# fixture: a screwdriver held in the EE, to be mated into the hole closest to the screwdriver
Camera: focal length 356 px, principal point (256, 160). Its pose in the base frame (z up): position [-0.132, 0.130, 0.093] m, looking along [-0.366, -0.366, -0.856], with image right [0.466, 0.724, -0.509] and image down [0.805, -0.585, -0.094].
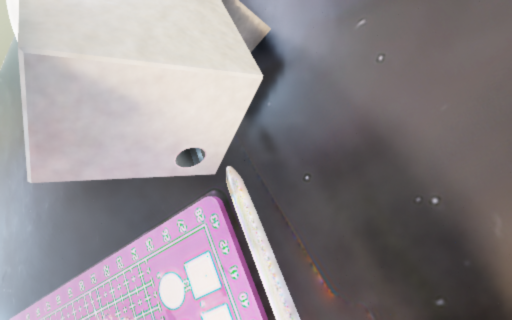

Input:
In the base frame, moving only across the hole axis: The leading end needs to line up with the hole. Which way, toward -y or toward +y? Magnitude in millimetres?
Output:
-y, 7 mm
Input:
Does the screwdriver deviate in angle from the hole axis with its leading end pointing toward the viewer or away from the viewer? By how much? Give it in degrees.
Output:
toward, 10°
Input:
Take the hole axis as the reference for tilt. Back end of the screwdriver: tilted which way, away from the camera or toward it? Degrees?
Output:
Away from the camera, 10°
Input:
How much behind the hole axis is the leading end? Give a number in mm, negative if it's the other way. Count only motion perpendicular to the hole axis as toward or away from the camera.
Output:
-1
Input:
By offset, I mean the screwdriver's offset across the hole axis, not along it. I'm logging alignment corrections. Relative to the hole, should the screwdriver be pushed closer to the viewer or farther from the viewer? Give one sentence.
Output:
It should be pushed farther from the viewer.
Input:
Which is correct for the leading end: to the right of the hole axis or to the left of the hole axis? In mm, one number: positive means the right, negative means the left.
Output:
8
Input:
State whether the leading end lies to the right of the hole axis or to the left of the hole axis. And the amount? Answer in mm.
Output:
right, 8 mm
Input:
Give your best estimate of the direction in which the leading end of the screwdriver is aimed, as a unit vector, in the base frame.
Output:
[-0.99, 0.10, -0.08]
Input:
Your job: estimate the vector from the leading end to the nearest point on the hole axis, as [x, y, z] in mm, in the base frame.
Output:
[-0.8, -7.0, 3.6]
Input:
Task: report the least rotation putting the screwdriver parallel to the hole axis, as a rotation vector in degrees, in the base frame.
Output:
[-1, -8, 6]
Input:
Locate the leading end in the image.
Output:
(228, 166)
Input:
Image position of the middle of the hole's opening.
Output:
(190, 157)
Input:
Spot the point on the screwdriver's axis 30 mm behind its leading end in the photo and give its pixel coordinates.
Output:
(276, 294)
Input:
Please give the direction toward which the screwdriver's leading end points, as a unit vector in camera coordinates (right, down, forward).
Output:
[-0.35, -0.85, 0.39]
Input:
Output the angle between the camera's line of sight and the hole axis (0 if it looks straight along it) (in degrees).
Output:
53°
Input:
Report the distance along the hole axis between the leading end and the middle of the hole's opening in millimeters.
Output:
7 mm
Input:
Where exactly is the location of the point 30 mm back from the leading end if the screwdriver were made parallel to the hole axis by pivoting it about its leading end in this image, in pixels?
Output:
(277, 289)
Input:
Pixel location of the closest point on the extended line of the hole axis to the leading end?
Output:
(197, 179)
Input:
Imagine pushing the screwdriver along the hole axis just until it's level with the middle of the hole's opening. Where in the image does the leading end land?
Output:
(220, 145)
